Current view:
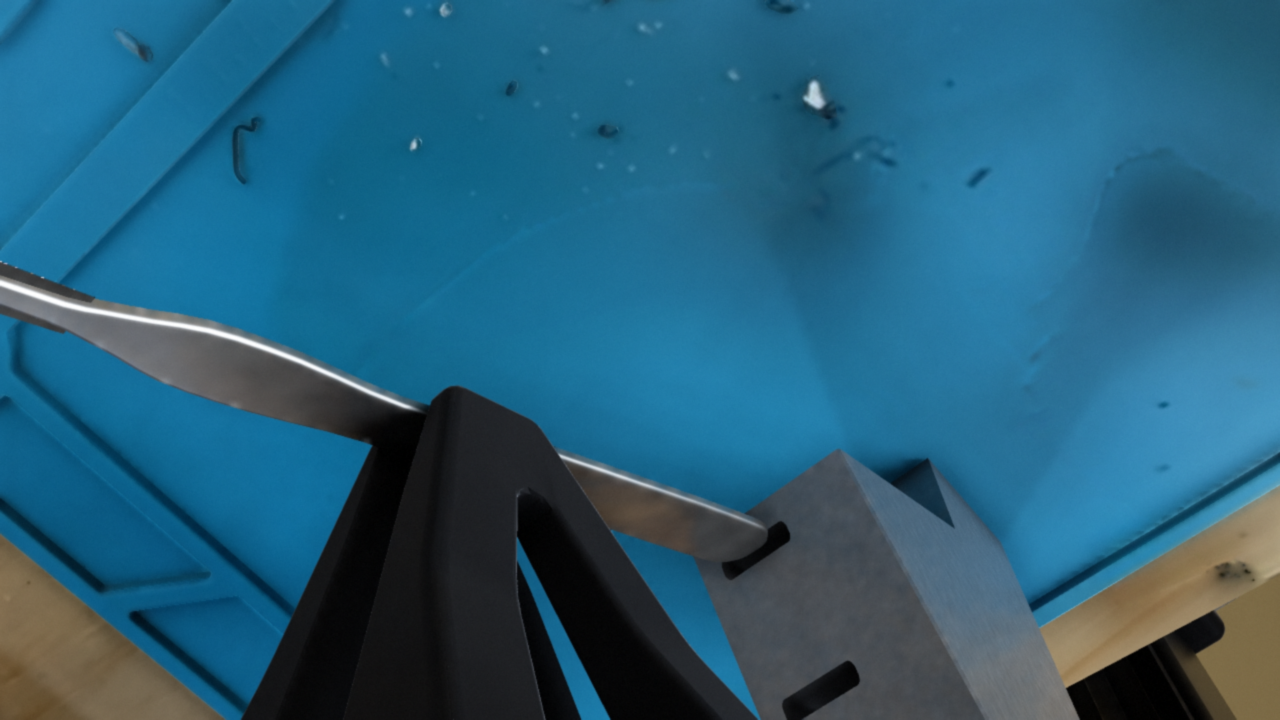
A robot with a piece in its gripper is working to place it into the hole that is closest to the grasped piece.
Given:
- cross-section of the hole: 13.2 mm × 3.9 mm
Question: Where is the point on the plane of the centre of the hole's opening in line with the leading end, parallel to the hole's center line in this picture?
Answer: x=756, y=548
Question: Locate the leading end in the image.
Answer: x=754, y=547
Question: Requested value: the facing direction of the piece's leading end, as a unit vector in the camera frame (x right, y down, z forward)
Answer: [0.62, 0.31, 0.72]
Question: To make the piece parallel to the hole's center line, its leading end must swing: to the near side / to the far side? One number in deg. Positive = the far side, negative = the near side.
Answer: 1
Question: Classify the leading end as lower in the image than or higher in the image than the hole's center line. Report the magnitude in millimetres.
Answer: 0 mm
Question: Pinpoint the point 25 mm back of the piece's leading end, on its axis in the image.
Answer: x=660, y=515
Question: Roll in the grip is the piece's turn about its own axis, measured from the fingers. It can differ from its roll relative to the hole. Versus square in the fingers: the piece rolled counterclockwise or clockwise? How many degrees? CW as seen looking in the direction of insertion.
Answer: 1° counterclockwise
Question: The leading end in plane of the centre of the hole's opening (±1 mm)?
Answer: Yes
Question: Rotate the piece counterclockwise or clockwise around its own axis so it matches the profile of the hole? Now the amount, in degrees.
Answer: 3° counterclockwise
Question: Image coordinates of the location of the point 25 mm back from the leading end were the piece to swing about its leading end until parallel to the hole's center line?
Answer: x=666, y=504
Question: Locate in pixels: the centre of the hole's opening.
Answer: x=755, y=550
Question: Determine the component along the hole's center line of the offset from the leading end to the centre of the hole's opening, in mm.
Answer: 1
